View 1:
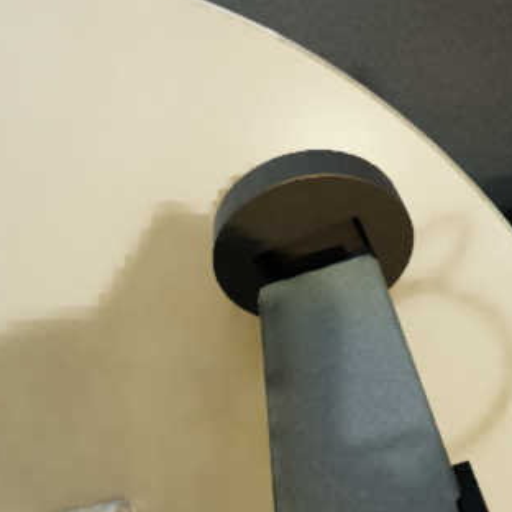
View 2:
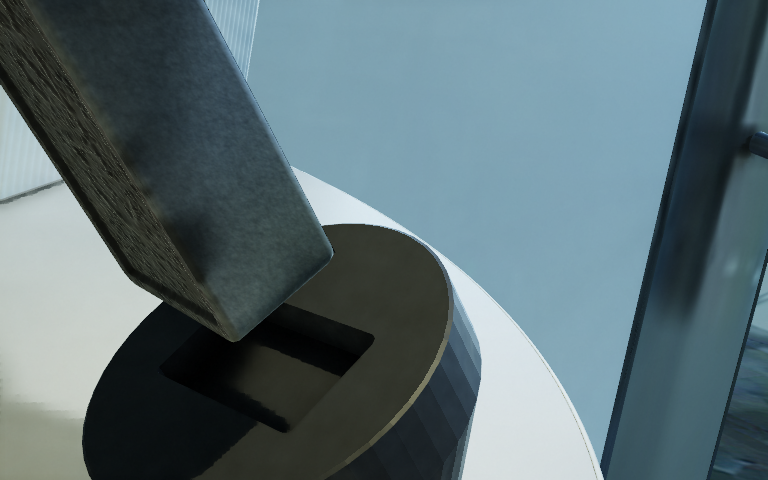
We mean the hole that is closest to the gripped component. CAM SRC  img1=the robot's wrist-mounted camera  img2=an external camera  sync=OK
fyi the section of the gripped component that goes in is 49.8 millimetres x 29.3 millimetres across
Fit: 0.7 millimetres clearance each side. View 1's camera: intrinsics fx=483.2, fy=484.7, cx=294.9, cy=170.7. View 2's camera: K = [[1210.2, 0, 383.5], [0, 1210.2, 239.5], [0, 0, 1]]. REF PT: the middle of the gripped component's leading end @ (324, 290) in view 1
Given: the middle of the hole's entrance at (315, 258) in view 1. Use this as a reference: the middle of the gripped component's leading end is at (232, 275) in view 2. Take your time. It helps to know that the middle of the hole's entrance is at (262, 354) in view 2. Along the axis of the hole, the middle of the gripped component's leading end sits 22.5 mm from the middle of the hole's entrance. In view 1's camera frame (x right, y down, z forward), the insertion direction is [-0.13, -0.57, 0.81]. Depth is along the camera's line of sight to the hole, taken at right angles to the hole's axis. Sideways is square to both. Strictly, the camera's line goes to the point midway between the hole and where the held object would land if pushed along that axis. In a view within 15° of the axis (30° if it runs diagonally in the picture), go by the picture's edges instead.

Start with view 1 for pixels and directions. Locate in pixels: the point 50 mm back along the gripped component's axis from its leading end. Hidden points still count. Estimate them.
(349, 404)
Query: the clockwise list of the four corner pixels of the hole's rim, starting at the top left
(250, 257), (356, 214), (377, 258), (278, 297)
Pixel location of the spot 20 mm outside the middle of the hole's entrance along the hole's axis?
(323, 291)
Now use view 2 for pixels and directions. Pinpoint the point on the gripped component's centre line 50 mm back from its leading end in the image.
(123, 89)
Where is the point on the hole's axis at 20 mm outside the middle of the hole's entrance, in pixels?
(223, 292)
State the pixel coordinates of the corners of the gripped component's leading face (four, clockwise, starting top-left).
(135, 287), (228, 213), (339, 262), (237, 349)
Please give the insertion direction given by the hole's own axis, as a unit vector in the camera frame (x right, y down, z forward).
[0.37, 0.74, 0.55]
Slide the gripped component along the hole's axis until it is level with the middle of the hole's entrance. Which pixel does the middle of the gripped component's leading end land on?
(275, 346)
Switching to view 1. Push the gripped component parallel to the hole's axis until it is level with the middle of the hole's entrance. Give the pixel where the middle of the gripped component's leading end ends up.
(315, 252)
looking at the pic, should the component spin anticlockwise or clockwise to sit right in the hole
anticlockwise
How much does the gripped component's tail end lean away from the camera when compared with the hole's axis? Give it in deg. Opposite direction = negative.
-1
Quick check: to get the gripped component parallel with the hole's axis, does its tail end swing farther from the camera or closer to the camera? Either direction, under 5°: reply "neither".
neither
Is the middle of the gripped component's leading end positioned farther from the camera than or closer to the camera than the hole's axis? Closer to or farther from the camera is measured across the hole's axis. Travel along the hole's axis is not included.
closer
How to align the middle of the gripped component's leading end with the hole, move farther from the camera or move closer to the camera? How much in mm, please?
farther, 3.7 mm
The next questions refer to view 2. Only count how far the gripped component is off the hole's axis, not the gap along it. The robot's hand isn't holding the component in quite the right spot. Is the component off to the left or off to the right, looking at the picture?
It's off to the right.
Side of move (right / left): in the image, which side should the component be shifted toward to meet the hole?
Left
